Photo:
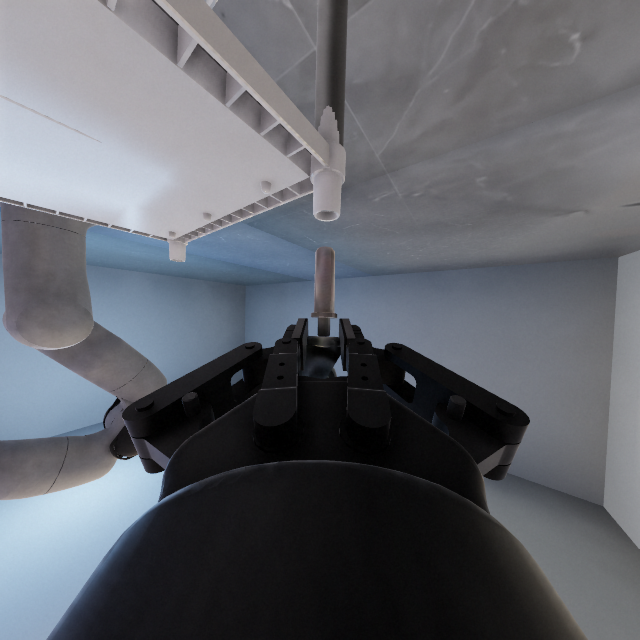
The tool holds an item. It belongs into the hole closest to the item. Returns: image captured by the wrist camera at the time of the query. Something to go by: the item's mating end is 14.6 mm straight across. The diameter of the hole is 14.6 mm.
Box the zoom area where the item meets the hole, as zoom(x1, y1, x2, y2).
zoom(250, 180, 420, 350)
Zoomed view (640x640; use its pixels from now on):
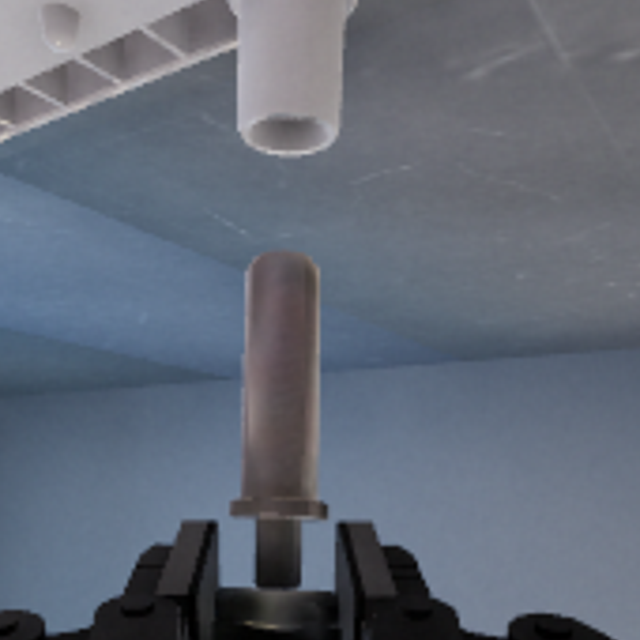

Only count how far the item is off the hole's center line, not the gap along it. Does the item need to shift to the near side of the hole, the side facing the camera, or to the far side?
far

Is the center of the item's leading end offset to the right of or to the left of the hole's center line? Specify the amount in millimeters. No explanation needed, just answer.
0.2 mm left

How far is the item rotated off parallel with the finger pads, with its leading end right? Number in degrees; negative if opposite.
1.8

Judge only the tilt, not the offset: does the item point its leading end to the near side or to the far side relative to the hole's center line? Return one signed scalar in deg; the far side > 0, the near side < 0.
5.2

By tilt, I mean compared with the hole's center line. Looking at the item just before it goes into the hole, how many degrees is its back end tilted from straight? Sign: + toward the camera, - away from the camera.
+5.2°

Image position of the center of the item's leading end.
(283, 261)

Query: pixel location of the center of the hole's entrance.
(288, 135)

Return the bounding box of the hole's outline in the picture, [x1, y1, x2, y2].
[250, 117, 326, 151]

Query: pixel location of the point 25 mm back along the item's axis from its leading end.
(279, 387)

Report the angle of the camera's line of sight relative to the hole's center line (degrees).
66.1

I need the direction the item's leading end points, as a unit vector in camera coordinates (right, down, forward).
[0.04, -1.00, 0.05]

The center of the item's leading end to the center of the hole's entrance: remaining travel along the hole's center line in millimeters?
25.7 mm

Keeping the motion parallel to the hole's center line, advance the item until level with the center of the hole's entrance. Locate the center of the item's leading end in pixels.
(287, 128)

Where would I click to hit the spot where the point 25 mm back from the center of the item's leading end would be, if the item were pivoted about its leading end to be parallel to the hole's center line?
(279, 389)
